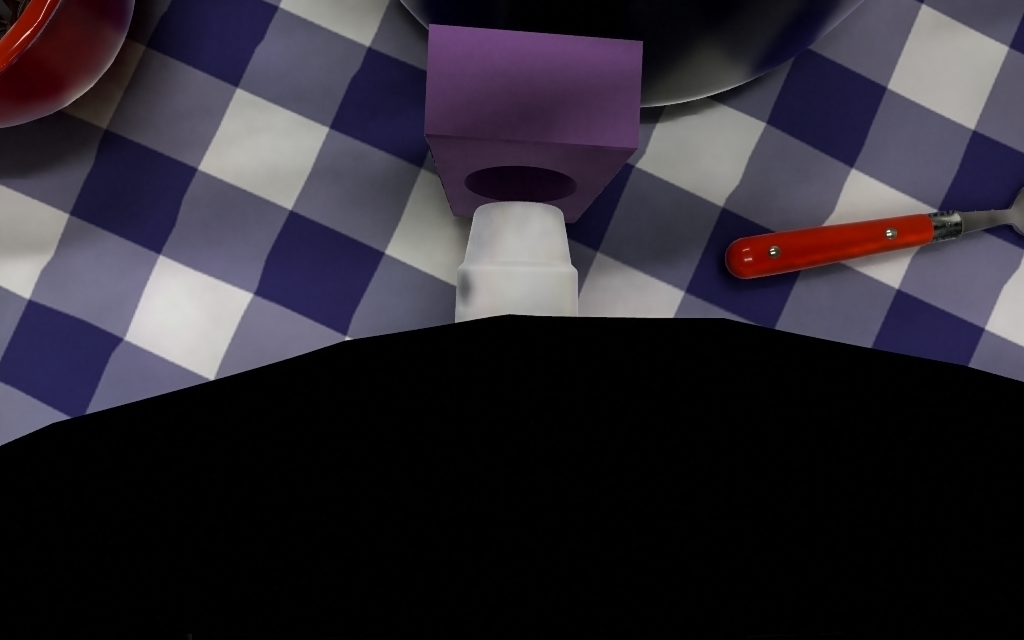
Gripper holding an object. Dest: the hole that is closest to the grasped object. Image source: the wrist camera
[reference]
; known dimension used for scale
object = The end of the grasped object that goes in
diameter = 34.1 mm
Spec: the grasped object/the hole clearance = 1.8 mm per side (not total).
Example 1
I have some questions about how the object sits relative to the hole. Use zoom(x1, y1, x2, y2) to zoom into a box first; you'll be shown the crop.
zoom(420, 130, 640, 350)
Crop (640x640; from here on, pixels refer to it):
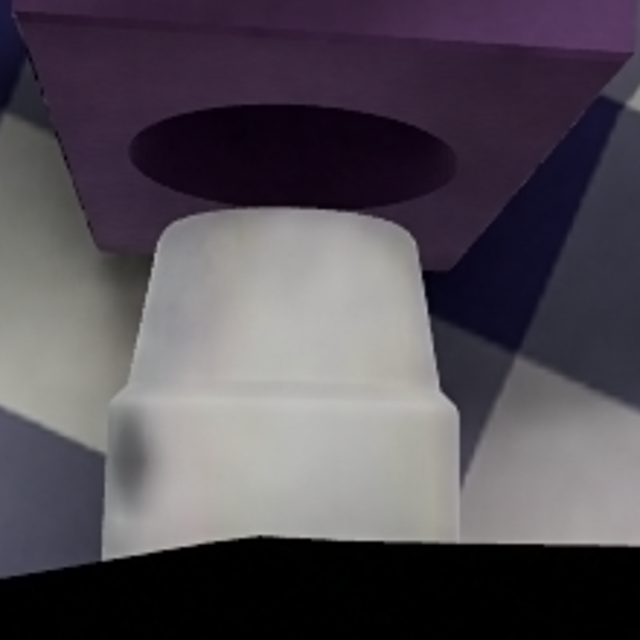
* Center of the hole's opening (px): (293, 164)
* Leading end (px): (288, 225)
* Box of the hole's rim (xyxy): [128, 104, 458, 211]
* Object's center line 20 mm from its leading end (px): (283, 404)
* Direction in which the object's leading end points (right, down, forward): [0.02, -1.00, -0.09]
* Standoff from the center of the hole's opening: 7.7 mm
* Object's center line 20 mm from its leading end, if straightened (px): (279, 402)
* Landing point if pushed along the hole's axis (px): (291, 156)
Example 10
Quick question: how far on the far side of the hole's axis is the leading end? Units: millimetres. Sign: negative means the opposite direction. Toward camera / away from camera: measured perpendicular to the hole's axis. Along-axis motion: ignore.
-2.8
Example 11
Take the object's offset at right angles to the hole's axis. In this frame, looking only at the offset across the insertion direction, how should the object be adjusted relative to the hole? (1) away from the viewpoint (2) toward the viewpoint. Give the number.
1
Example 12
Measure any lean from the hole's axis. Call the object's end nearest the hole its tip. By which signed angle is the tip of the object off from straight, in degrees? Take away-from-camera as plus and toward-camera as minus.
-5°
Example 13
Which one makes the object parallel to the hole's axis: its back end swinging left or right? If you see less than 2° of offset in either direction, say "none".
none
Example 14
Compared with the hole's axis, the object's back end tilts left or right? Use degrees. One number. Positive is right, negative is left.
+1
